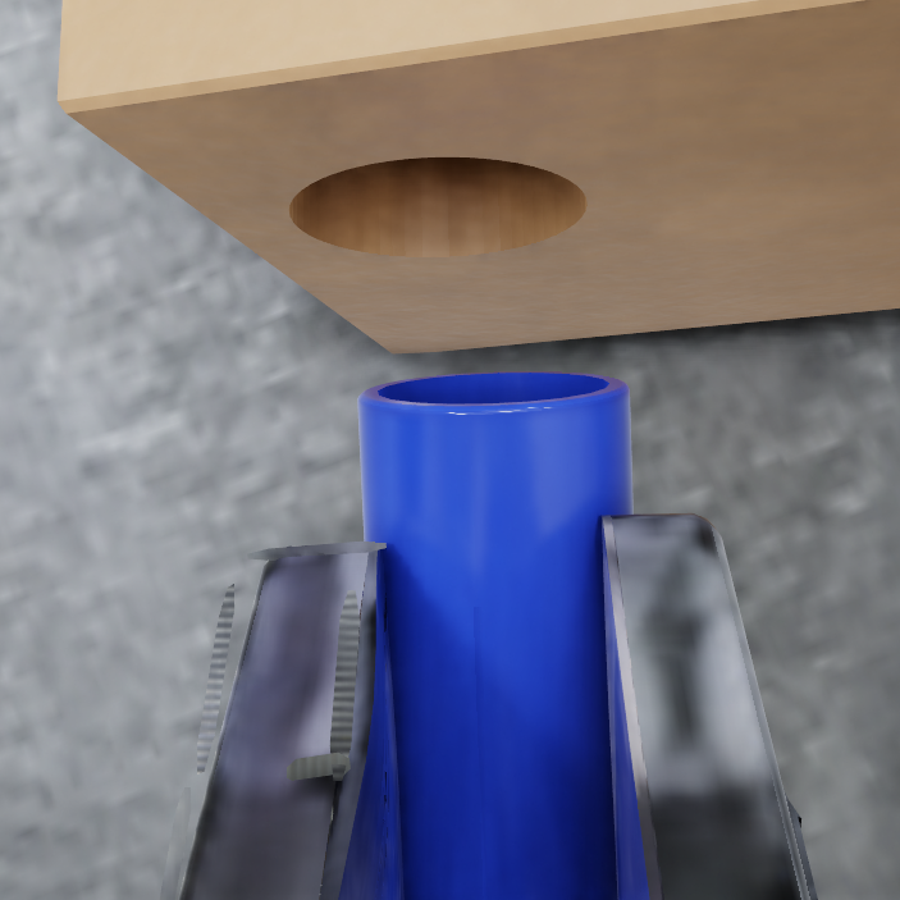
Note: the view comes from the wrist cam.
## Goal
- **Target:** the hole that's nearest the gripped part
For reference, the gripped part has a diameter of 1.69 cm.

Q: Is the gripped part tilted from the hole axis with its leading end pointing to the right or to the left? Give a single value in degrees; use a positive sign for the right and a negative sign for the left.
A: 0

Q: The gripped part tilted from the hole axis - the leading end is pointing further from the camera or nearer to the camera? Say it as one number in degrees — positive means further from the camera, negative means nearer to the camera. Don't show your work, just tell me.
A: -20

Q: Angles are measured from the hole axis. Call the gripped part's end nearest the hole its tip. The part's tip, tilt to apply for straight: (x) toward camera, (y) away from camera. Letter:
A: y

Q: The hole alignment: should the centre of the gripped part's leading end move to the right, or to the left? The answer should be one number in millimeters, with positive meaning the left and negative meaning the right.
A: 3.2

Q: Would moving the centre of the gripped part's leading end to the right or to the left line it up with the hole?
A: Left

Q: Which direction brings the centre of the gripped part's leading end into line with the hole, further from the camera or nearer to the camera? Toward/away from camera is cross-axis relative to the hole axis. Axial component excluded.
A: Further

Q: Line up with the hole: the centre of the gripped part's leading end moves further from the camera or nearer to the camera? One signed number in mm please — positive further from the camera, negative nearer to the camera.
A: 8.4

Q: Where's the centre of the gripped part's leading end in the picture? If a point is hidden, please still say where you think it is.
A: [493, 387]

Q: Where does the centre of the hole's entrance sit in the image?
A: [438, 212]

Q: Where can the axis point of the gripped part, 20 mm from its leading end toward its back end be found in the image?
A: [505, 701]

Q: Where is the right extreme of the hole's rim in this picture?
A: [586, 207]

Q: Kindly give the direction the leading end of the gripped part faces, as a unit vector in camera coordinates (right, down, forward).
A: [-0.04, -1.00, -0.06]

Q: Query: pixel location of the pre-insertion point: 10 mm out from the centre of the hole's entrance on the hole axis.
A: [442, 349]

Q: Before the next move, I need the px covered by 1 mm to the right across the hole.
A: 14.1

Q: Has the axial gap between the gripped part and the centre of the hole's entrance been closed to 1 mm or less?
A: No

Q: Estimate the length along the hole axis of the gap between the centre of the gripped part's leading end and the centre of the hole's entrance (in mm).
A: 14.6

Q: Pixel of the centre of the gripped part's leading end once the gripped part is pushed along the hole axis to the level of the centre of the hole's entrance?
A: [484, 167]

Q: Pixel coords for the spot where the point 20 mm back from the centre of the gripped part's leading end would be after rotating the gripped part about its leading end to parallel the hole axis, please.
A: [505, 722]

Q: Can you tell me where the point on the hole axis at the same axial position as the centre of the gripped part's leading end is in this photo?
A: [444, 415]
